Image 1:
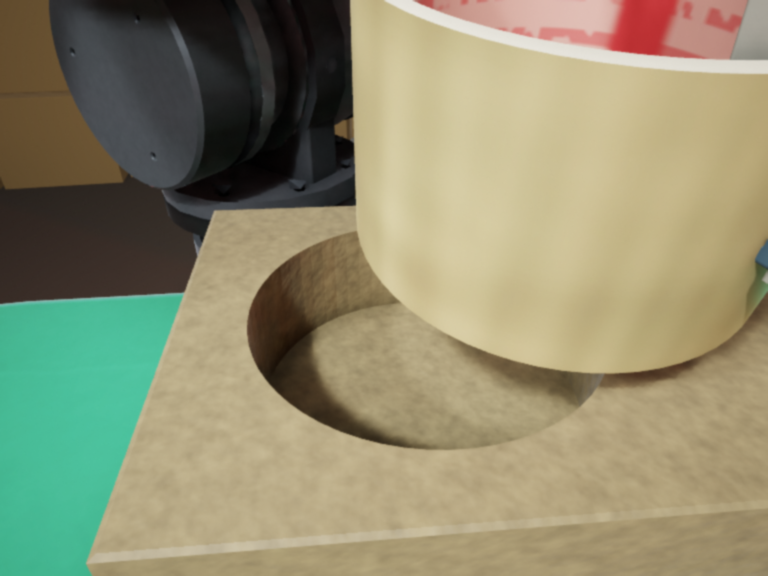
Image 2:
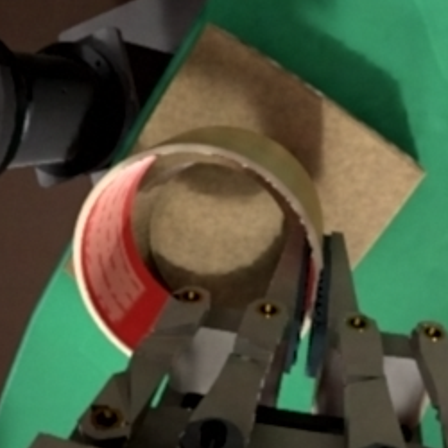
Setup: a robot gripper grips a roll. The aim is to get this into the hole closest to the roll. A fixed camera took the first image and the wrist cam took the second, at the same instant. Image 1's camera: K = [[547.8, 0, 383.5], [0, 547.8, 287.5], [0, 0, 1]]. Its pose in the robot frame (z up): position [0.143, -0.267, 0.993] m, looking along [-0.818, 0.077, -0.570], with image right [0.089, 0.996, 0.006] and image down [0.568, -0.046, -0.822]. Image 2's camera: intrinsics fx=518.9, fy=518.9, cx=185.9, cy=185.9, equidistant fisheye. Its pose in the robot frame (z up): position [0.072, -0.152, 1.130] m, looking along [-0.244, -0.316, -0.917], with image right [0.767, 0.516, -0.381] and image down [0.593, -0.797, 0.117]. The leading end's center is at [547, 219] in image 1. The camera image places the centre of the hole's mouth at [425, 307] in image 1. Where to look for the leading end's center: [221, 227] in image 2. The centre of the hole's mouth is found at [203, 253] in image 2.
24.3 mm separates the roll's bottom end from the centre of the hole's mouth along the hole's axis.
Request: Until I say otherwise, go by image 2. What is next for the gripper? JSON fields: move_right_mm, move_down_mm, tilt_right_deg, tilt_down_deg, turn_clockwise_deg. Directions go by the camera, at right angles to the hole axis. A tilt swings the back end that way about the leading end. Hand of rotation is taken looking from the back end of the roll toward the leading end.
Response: {"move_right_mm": -16.5, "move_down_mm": 18.3, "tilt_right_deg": -8, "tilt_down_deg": -6, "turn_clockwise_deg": 0}
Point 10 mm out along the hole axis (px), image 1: [428, 272]
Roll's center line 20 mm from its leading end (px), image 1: [571, 133]
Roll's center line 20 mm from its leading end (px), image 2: [210, 243]
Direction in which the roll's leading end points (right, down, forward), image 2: [0.25, -0.22, 0.94]
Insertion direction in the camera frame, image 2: [0.38, -0.12, 0.92]
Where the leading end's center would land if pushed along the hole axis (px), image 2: [238, 216]
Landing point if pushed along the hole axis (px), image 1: [529, 311]
